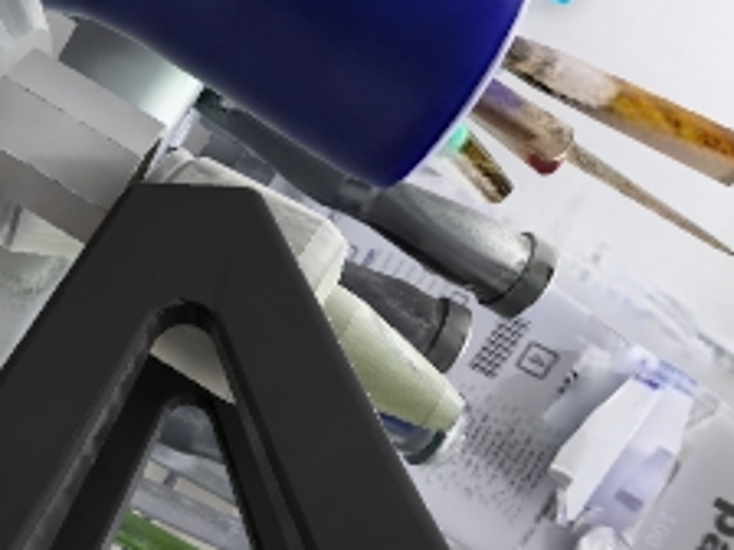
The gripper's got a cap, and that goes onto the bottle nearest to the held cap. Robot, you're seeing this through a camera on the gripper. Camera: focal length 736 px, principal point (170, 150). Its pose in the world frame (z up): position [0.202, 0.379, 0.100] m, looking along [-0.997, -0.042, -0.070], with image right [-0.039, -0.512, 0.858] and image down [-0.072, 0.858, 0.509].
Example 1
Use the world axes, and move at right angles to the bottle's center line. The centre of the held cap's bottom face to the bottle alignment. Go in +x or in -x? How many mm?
Can't tell exactly from this view: somewhere between 11.0 mm -x and 7.0 mm +x. I'd look again from closer, or from another side.

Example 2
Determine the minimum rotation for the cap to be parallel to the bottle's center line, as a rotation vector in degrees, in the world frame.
[-3, -14, 0]

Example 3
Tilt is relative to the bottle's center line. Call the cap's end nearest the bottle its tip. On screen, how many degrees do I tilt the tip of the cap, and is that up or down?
2.2°, up

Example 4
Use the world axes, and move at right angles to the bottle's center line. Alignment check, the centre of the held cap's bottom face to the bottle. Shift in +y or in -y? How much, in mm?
-y, 4.0 mm

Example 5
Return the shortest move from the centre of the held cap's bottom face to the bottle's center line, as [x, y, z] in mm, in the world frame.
[-0.4, -4.0, 0.0]

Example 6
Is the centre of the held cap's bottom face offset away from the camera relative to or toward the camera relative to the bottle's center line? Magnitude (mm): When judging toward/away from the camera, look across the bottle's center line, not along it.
Can't tell exactly from this view: probably between 13.0 mm toward and 6.0 mm away. A closer look or another angle would help.

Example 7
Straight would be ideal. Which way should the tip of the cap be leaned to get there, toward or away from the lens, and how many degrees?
Toward the lens, 14.6°

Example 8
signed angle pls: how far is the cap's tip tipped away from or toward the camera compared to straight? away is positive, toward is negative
+14.6°

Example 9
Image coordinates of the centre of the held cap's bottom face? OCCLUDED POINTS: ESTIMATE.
(144, 233)

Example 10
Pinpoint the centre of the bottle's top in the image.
(131, 187)

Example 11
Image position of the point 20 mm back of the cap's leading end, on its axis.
(293, 316)

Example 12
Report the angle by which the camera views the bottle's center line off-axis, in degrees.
84.9°

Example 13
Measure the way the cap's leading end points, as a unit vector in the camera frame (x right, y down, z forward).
[-0.85, -0.43, 0.31]

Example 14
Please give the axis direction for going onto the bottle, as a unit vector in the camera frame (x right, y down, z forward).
[-0.86, -0.51, 0.07]

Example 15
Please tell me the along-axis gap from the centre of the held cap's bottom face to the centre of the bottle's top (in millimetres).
4.1 mm

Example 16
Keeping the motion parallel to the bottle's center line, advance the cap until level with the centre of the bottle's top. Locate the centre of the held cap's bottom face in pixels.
(114, 215)
